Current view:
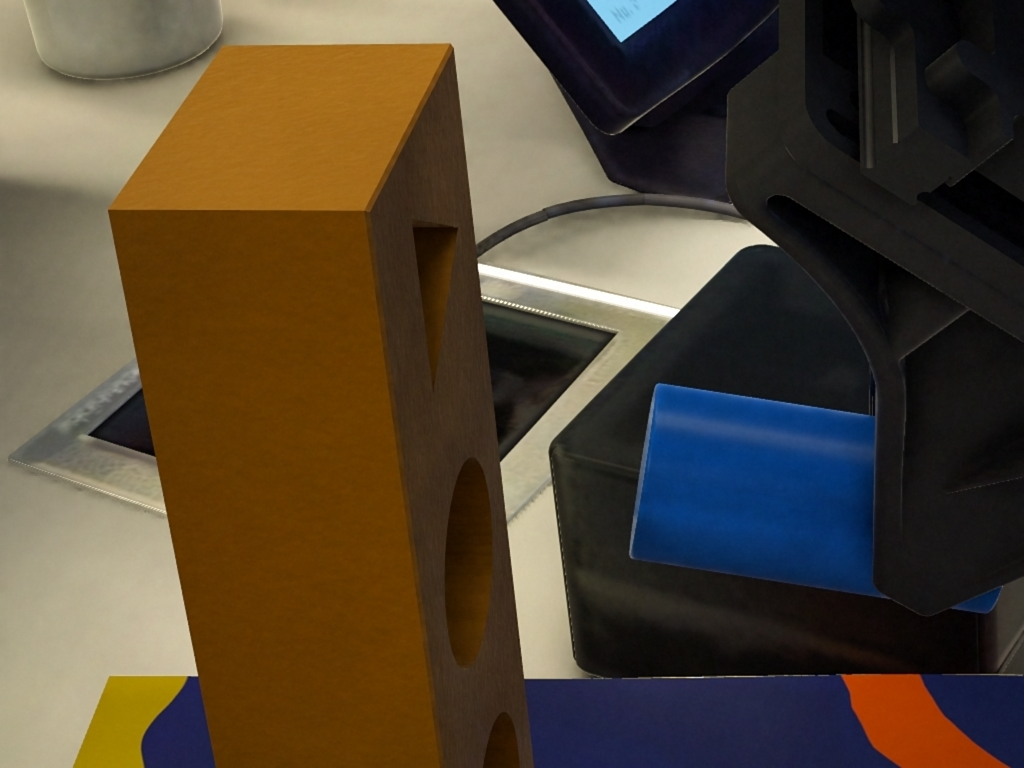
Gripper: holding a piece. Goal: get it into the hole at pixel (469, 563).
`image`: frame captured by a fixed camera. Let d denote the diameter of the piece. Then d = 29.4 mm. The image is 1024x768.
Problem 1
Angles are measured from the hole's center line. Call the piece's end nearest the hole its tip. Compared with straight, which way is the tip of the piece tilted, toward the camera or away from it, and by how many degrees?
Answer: Toward the camera, 11°
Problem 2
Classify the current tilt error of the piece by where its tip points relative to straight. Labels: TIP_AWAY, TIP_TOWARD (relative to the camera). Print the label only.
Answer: TIP_TOWARD
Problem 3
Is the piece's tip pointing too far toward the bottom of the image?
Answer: No
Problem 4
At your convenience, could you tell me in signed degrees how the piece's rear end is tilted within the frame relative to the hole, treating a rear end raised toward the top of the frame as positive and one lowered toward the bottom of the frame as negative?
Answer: -7°
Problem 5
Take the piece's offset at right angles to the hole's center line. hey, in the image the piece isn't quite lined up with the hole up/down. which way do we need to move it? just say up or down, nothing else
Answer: down
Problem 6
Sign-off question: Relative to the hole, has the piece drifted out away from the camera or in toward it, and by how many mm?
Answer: Out away from the camera, 18 mm
